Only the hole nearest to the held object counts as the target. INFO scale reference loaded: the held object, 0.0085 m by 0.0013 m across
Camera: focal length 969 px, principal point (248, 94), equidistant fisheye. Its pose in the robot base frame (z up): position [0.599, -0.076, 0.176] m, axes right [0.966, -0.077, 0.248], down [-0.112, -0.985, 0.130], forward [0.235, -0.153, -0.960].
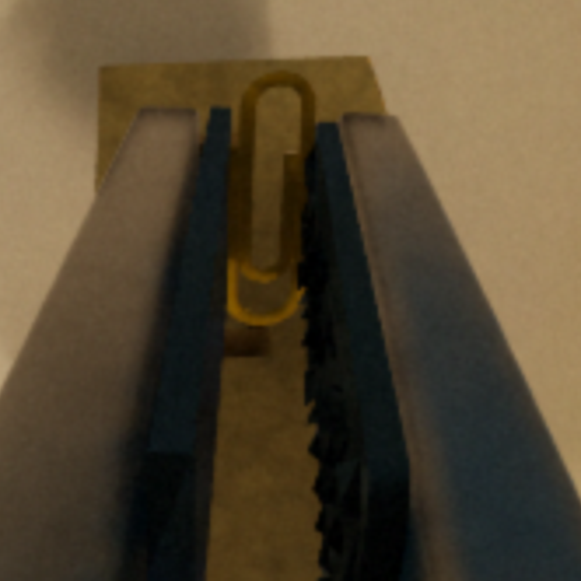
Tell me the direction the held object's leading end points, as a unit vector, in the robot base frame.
[-0.01, -0.94, -0.34]

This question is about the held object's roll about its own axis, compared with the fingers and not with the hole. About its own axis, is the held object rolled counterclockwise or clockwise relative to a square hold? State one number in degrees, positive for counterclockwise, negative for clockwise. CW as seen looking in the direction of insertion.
9

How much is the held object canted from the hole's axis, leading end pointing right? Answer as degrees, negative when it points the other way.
1

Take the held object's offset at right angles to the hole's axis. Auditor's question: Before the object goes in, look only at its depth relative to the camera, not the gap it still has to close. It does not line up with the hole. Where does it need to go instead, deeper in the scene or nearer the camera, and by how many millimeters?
Nearer the camera, 1 mm

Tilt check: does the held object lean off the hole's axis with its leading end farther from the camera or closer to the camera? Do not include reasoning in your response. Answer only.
closer

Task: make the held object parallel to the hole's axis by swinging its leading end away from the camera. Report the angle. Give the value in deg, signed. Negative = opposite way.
11

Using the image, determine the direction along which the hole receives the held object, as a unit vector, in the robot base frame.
[0.04, -0.85, -0.52]

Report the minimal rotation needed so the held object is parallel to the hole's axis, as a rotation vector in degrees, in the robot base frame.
[11, -1, 2]

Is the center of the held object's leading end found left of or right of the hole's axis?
right
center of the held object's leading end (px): (262, 324)
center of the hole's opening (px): (220, 344)
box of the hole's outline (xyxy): [169, 328, 271, 360]
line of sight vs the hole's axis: 36 deg
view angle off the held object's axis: 48 deg
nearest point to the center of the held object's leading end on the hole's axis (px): (220, 328)
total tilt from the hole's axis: 11 deg
